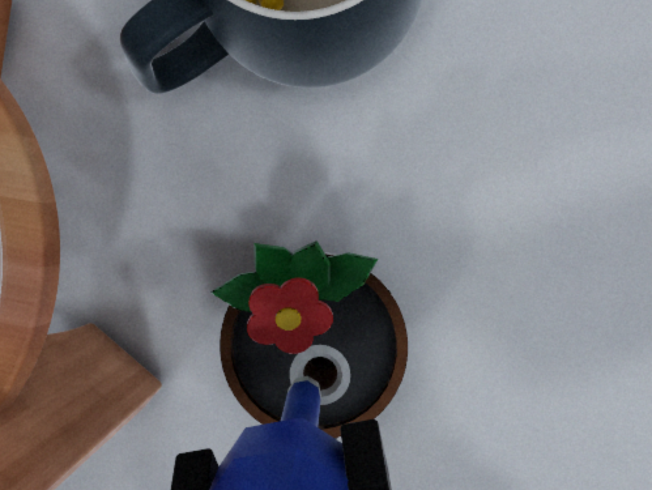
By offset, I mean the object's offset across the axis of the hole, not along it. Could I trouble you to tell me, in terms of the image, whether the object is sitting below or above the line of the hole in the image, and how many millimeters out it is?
Above, 0.8 mm
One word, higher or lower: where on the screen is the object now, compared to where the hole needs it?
higher
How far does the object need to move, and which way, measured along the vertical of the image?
0.8 mm toward the bottom
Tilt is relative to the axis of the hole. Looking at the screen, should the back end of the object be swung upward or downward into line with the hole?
upward
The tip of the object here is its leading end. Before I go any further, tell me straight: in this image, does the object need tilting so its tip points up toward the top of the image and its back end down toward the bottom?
No
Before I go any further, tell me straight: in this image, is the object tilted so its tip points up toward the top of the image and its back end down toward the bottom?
Yes
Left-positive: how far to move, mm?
-3.7 mm
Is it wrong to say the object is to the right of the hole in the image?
Yes
